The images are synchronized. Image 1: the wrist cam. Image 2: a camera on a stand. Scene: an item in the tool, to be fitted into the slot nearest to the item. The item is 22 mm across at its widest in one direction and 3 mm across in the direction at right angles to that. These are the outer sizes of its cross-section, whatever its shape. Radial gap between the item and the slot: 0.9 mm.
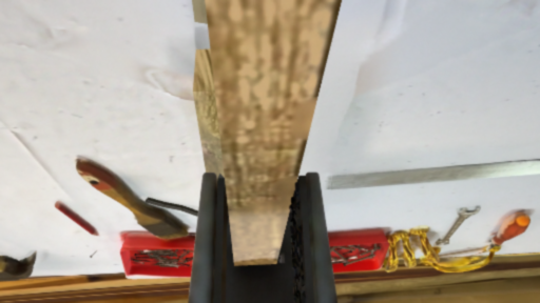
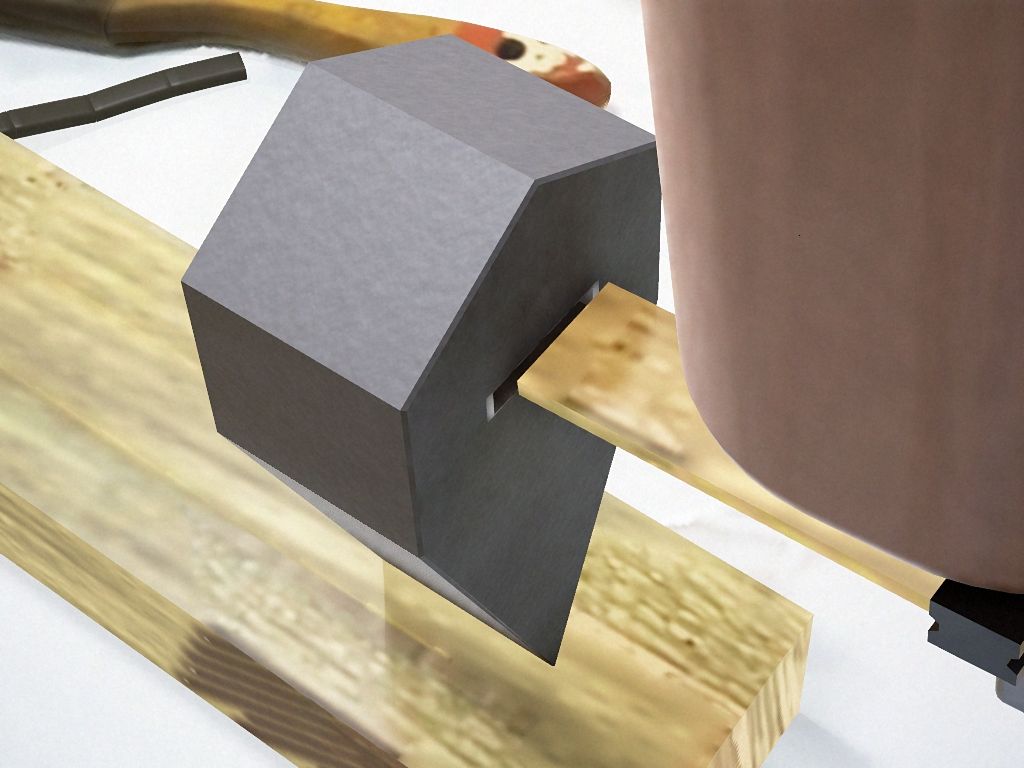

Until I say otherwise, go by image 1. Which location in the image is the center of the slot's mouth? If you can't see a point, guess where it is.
(258, 258)
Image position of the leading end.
(255, 262)
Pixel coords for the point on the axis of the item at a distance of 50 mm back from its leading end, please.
(257, 231)
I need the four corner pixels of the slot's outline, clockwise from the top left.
(236, 254), (281, 253), (281, 262), (236, 264)
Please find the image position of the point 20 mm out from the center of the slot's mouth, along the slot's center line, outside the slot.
(259, 245)
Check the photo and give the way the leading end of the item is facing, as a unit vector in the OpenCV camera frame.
[-0.05, 0.49, 0.87]
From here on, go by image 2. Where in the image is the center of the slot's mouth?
(544, 349)
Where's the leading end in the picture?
(564, 337)
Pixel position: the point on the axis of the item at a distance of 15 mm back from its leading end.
(651, 381)
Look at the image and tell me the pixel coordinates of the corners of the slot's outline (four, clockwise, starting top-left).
(592, 286), (592, 308), (494, 414), (492, 393)
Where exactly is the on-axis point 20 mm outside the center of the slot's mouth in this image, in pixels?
(659, 414)
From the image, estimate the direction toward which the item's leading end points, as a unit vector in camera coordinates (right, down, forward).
[-0.79, -0.42, 0.44]
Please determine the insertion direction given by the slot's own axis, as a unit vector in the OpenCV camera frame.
[-0.80, -0.46, 0.39]
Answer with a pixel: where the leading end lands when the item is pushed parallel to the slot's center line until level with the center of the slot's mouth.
(551, 330)
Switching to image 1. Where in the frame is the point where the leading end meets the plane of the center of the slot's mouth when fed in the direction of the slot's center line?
(255, 263)
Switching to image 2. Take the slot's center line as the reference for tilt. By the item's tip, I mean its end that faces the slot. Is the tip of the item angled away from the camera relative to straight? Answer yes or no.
yes
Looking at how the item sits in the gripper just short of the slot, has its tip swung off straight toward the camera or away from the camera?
Its tip has swung 3° away from the camera.
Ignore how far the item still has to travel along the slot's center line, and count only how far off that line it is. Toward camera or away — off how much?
1.0 mm toward the camera.
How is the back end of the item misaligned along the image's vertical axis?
Tilted up
